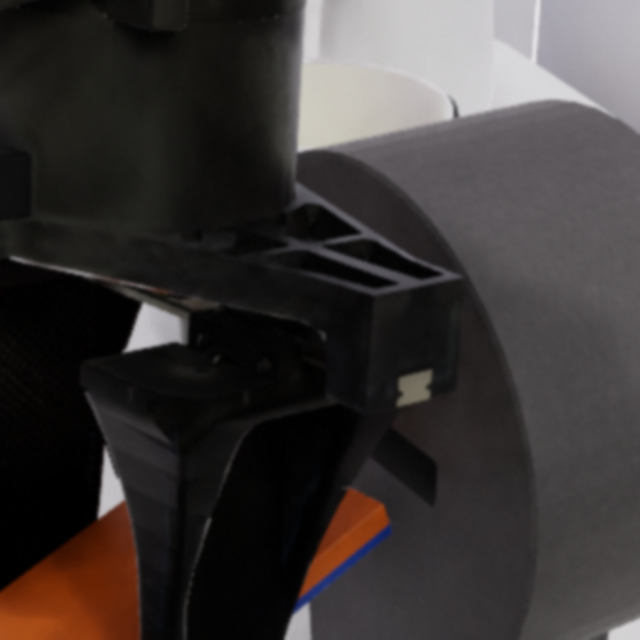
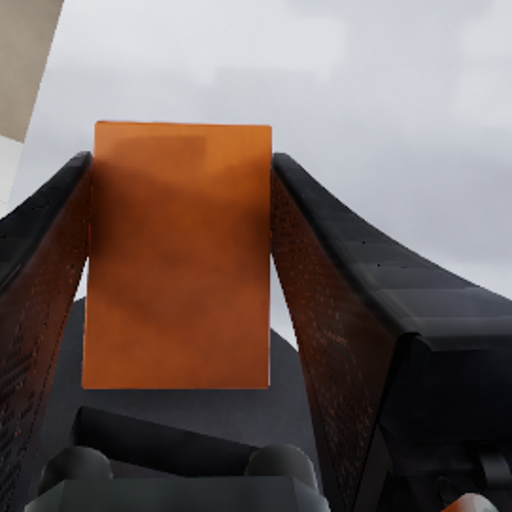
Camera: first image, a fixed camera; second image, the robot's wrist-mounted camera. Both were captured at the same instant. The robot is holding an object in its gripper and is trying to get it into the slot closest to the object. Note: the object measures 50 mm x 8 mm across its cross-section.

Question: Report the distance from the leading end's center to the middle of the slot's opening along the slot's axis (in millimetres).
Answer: 14 mm
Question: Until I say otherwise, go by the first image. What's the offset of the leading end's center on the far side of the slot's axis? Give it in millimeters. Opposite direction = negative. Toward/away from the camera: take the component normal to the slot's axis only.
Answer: 3
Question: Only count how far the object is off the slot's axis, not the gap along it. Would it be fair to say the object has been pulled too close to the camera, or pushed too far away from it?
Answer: pushed
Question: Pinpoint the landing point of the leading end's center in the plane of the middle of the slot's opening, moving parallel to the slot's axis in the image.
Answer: [363, 457]
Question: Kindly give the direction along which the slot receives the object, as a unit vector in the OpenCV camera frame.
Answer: [0.81, -0.23, 0.55]
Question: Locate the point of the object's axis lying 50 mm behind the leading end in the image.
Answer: [112, 628]
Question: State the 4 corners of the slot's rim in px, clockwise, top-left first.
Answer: [292, 350], [437, 463], [435, 509], [292, 393]
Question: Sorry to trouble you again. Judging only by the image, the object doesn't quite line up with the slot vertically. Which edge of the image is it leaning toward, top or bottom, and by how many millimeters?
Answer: Bottom, 6 mm
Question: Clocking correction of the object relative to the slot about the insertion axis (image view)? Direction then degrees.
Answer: CW 5 deg
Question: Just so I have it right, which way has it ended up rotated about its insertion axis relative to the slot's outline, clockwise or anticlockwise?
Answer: Anticlockwise
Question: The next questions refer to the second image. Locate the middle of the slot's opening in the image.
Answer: [168, 448]
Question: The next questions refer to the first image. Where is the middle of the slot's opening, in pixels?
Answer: [361, 426]
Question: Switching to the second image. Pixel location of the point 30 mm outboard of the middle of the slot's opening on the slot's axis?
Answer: [188, 354]
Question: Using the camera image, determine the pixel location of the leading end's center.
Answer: [176, 379]
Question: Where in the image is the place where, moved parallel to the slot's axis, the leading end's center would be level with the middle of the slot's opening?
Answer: [168, 419]
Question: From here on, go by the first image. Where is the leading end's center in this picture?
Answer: [305, 476]
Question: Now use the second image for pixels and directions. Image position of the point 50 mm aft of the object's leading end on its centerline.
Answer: [182, 192]
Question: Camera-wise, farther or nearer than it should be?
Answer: Farther
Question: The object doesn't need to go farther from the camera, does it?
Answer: No, it doesn't.
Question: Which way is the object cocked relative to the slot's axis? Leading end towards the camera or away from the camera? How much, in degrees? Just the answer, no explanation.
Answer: Towards, 15°
